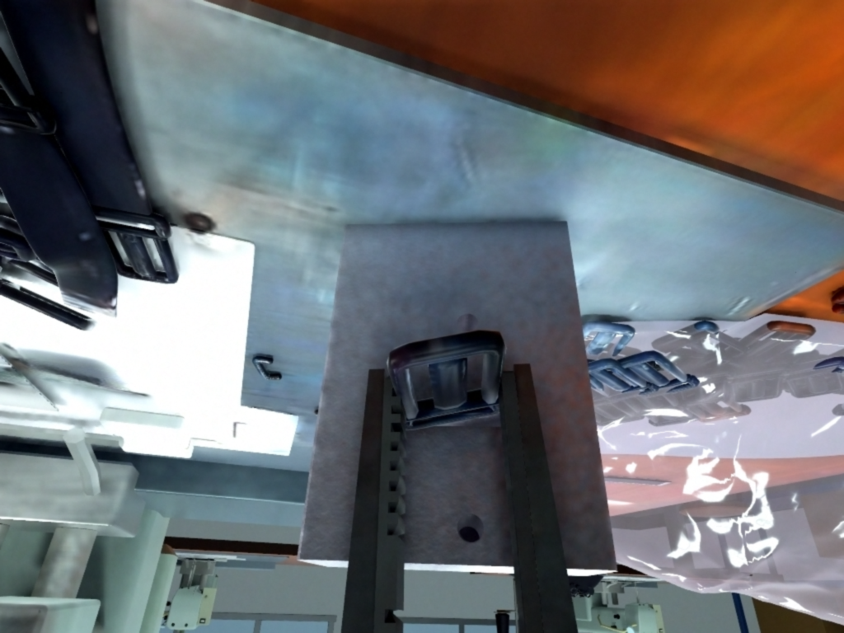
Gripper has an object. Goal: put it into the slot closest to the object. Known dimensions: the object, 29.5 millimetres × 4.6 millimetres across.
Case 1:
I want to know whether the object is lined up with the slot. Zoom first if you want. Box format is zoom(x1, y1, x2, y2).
zoom(290, 220, 600, 530)
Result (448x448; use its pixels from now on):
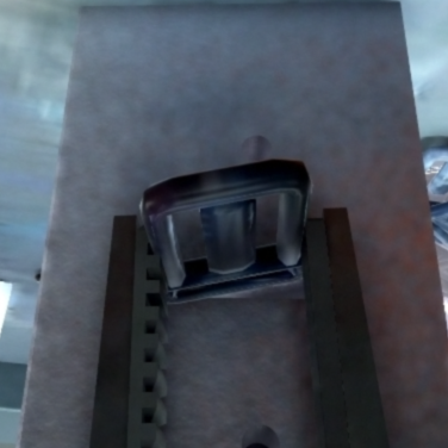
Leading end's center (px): [232, 285]
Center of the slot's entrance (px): [258, 281]
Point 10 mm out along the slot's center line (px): [259, 263]
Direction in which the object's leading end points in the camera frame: [0.08, 0.50, 0.86]
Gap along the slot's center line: 3.5 mm
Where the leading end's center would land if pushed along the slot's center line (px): [233, 290]
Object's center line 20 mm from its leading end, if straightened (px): [231, 245]
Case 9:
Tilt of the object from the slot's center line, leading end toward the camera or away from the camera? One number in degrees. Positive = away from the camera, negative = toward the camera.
-1
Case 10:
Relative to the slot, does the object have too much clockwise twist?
No.
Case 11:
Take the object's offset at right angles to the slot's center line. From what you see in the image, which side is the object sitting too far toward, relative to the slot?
The left
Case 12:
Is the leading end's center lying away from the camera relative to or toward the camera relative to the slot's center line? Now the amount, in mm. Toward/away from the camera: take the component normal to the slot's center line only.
2.0 mm toward
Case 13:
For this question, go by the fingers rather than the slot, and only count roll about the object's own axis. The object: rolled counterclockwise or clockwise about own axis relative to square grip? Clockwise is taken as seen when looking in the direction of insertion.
Counterclockwise
